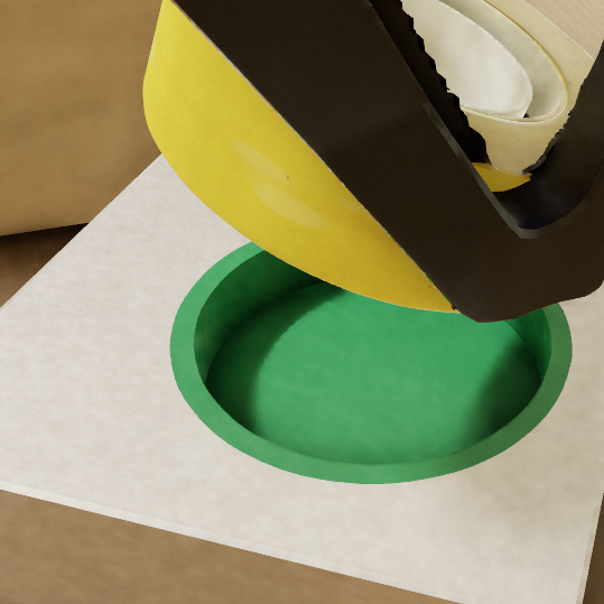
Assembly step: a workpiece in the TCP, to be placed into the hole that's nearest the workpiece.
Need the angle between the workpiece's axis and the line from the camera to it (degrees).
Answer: 61
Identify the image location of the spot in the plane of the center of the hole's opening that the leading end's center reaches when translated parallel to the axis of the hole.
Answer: (374, 359)
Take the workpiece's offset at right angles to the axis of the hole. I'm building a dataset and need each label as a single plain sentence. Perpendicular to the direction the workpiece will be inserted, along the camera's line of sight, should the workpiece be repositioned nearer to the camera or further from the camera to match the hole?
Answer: It should be repositioned further from the camera.
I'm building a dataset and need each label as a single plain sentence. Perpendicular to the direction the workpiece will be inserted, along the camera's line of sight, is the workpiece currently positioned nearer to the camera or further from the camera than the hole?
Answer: It is positioned nearer to the camera.
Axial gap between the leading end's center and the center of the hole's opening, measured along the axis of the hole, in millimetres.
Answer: 34.5 mm
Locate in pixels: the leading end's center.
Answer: (373, 161)
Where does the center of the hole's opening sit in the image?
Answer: (378, 329)
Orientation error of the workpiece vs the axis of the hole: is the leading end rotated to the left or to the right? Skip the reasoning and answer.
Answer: Left
